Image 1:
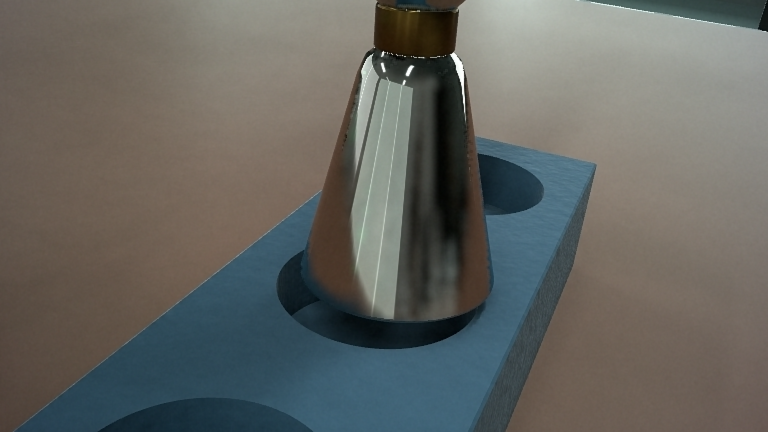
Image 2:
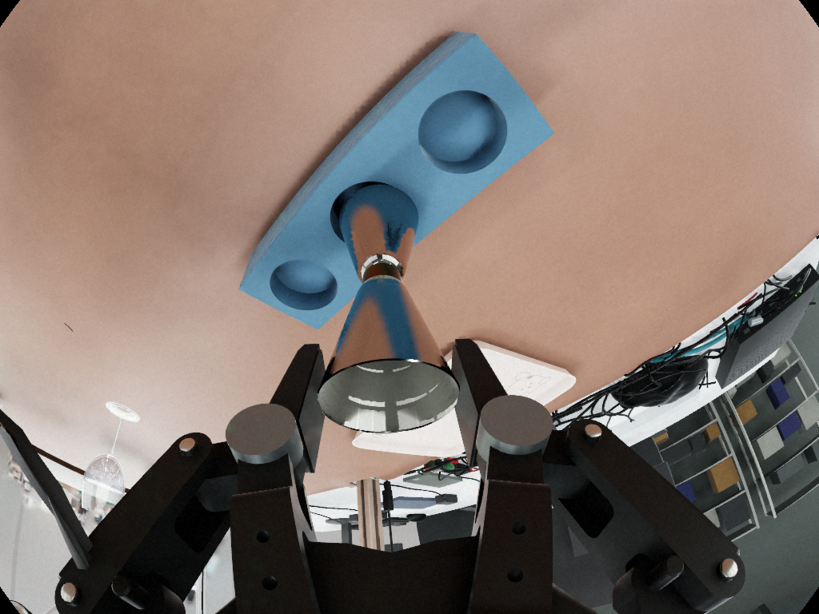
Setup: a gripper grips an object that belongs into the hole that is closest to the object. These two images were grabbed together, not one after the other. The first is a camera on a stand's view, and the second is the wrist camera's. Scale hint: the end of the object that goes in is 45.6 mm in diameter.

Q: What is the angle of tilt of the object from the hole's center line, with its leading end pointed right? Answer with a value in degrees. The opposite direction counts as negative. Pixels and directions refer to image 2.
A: 0
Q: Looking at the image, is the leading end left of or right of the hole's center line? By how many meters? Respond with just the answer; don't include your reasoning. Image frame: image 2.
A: right, 0.0046 m
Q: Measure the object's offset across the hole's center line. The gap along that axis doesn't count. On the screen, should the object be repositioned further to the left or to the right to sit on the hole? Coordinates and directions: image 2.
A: It should be repositioned further to the left.
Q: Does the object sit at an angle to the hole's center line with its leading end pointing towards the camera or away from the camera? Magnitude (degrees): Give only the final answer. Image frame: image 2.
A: away, 3 degrees
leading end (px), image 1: (397, 270)
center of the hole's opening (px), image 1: (378, 286)
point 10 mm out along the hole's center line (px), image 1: (381, 249)
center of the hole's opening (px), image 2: (371, 218)
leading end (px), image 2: (379, 220)
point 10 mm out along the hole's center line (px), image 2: (371, 227)
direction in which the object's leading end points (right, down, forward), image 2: [-0.09, -0.69, 0.72]
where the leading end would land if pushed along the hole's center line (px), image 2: (378, 217)
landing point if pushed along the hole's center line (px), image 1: (395, 283)
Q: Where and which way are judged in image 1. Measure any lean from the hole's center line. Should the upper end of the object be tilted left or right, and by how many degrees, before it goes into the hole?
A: Right, 2 degrees
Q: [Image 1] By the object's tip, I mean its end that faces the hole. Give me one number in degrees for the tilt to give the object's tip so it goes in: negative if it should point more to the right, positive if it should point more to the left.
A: +2°
